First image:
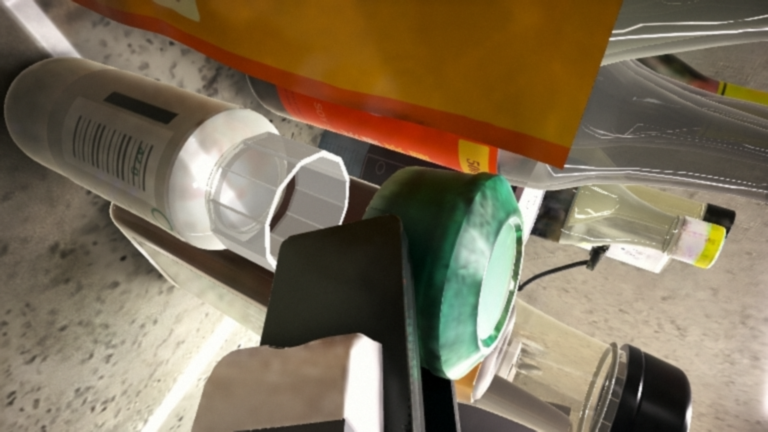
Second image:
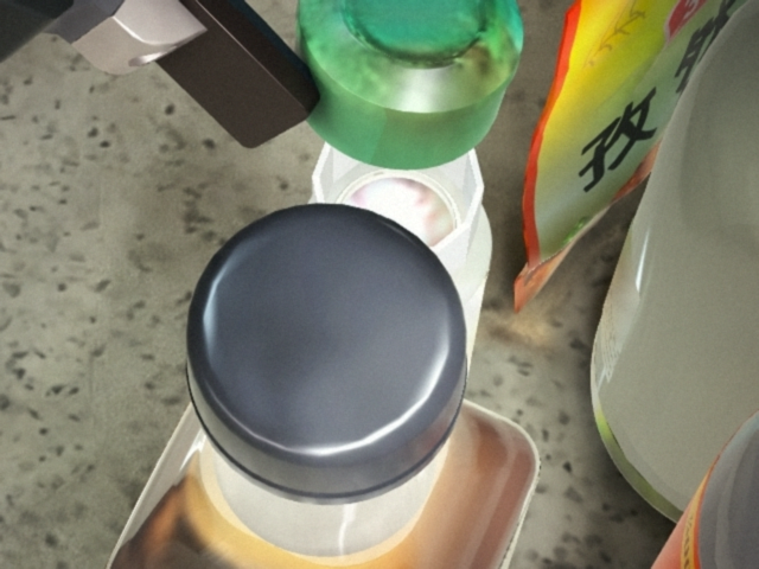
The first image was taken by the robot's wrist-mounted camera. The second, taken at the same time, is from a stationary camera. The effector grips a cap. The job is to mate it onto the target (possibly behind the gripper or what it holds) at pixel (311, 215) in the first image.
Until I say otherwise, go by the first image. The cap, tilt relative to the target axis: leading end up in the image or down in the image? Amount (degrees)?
8.3° down
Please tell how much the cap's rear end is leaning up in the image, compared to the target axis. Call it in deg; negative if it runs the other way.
8.3
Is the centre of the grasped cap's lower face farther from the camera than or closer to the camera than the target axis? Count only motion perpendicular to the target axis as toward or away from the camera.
closer
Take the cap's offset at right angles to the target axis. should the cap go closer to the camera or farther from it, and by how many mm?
farther from the camera, 6.4 mm
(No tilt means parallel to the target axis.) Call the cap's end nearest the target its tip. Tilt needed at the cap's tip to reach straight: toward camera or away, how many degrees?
Toward, 6.6°
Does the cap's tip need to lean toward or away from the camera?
It needs to lean toward the camera.
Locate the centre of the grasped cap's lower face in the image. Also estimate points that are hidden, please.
(398, 256)
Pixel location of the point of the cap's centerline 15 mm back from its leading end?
(464, 272)
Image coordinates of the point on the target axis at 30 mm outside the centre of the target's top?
(415, 258)
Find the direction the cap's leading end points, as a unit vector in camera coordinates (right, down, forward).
[-0.85, -0.17, 0.49]
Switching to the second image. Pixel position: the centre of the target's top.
(397, 182)
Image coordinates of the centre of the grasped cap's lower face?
(394, 83)
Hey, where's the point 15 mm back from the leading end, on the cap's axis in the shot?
(408, 33)
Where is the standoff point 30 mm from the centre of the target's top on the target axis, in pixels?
(402, 109)
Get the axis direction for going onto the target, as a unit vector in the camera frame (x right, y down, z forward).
[-0.02, 0.39, 0.92]
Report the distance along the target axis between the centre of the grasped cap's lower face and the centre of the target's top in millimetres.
28.5 mm
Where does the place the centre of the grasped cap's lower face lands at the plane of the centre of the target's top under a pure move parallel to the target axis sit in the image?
(390, 153)
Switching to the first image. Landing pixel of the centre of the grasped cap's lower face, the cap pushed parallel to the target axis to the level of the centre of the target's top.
(296, 213)
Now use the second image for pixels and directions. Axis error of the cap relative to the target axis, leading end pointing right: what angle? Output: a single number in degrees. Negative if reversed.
-7.4
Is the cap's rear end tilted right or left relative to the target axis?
right
